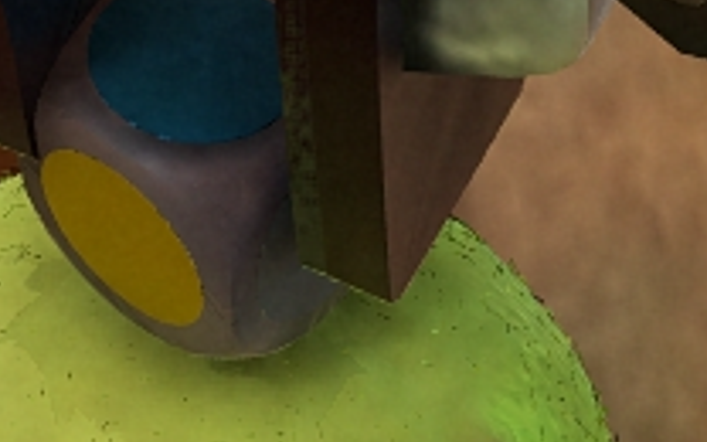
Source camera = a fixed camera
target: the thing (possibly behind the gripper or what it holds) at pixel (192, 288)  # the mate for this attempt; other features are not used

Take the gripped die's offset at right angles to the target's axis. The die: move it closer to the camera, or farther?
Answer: Closer
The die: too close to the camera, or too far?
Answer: Too far
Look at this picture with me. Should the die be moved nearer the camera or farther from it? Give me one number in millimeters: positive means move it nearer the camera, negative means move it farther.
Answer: +2.9 mm
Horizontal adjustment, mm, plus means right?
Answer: -2.3 mm
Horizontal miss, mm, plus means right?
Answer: 2.3 mm
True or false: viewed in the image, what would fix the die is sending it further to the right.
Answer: False
